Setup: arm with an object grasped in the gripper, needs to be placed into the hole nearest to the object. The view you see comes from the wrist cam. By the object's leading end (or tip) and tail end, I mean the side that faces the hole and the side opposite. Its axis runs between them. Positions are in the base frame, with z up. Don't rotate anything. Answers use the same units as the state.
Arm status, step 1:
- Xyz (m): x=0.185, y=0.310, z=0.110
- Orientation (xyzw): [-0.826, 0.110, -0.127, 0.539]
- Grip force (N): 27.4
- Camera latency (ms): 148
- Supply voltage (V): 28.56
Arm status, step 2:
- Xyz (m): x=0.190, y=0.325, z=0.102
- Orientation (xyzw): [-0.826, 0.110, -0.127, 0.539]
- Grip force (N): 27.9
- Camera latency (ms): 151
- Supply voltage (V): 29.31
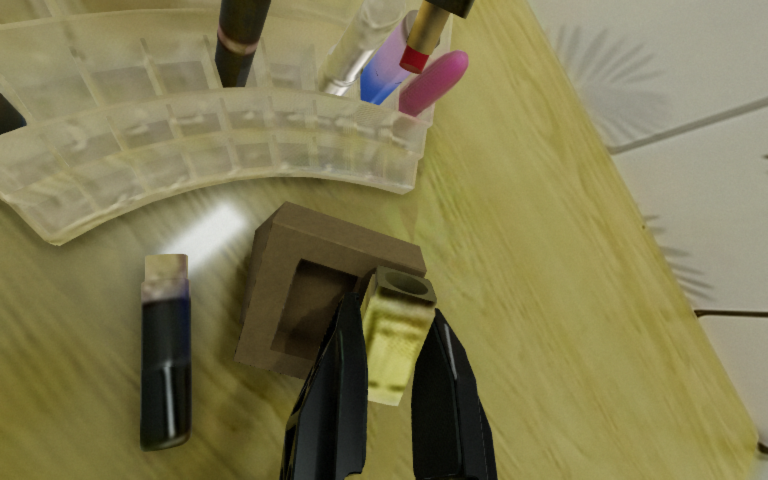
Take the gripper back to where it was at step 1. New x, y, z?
x=0.185, y=0.310, z=0.110
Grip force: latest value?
27.9 N
